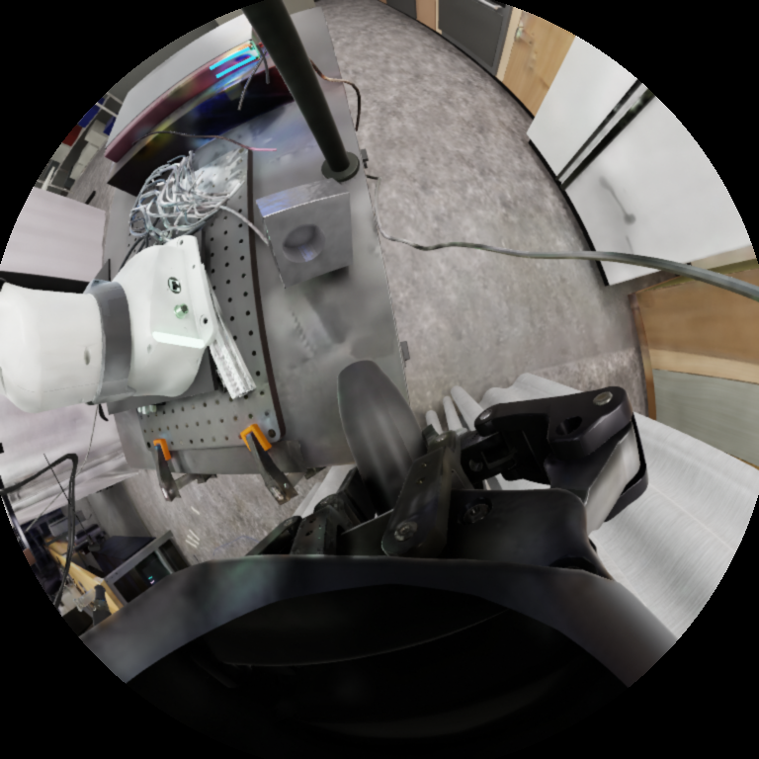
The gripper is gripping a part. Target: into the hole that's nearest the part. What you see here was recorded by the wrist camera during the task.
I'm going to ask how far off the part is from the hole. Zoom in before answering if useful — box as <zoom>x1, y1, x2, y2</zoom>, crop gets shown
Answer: <zoom>130, 140, 540, 550</zoom>
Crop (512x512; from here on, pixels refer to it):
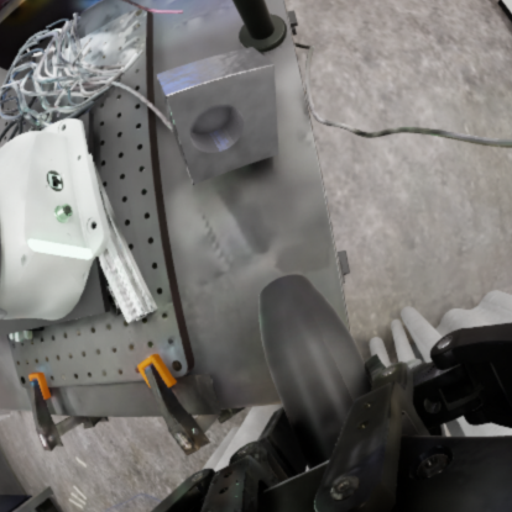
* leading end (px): (282, 288)
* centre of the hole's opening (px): (217, 129)
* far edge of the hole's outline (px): (227, 148)
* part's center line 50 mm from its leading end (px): (324, 386)
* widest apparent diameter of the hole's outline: 57 px
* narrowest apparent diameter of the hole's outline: 45 px
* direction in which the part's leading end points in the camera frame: [-0.38, -0.83, 0.41]
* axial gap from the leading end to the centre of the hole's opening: 146 mm
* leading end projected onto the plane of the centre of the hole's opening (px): (198, 131)

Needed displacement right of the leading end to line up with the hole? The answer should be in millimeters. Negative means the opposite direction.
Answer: 13

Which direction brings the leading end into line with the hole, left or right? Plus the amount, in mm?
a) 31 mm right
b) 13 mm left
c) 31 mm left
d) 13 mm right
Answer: d

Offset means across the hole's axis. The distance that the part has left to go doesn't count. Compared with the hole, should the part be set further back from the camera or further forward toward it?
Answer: Further back

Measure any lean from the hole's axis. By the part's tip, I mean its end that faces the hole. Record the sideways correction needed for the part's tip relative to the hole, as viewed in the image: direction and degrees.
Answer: Left, 5°

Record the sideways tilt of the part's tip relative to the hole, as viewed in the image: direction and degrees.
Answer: Right, 5°
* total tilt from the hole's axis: 5°
